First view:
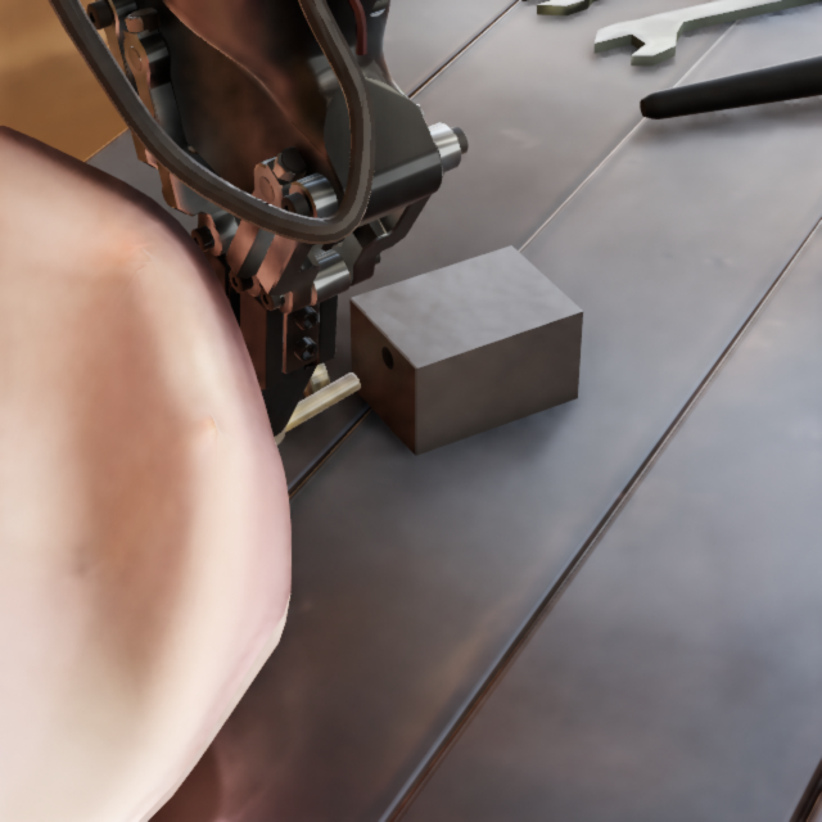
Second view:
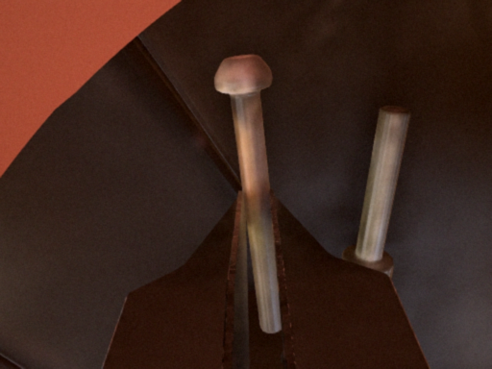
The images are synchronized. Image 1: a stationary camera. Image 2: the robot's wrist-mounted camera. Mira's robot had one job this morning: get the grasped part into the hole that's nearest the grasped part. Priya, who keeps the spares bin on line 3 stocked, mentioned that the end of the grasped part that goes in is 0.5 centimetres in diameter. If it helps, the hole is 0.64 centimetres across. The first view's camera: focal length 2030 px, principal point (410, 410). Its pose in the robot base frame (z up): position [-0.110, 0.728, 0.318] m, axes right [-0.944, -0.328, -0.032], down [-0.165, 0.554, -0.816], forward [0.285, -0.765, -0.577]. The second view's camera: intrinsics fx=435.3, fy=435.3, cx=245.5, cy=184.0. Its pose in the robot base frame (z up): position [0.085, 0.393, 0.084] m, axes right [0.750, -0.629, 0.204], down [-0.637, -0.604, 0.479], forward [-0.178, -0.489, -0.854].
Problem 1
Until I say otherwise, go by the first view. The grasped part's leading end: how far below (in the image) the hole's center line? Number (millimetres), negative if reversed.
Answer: +3
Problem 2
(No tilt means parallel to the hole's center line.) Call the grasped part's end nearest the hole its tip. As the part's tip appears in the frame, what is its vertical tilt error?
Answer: Tip tilted up
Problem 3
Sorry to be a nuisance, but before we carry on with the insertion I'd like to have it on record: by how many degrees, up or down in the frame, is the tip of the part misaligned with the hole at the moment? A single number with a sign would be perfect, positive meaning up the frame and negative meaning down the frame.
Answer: +11°
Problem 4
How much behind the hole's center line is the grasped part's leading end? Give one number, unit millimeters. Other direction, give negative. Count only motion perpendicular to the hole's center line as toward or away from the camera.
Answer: -6
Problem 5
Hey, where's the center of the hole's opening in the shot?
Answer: (387, 358)
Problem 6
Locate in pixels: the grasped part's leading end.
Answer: (355, 380)
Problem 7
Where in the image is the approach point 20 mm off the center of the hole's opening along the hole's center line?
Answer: (320, 380)
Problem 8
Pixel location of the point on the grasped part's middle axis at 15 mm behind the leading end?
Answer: (308, 407)
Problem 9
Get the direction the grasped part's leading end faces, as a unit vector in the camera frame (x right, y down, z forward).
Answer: [0.80, -0.47, 0.38]
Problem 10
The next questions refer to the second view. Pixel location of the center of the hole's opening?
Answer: (294, 358)
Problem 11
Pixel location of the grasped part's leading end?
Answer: (272, 326)
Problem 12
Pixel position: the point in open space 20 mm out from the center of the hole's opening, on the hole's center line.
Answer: (301, 292)
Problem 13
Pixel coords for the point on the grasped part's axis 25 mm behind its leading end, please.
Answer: (259, 218)
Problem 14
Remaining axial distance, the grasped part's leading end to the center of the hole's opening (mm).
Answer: 13 mm
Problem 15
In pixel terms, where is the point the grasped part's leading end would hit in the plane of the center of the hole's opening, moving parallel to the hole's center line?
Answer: (269, 367)
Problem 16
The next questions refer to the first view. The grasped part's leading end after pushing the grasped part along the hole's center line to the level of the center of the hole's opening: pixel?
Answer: (399, 365)
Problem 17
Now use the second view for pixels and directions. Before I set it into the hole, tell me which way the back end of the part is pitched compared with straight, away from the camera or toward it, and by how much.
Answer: Away from the camera by 6°
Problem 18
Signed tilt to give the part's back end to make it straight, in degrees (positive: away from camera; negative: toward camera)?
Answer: -6°
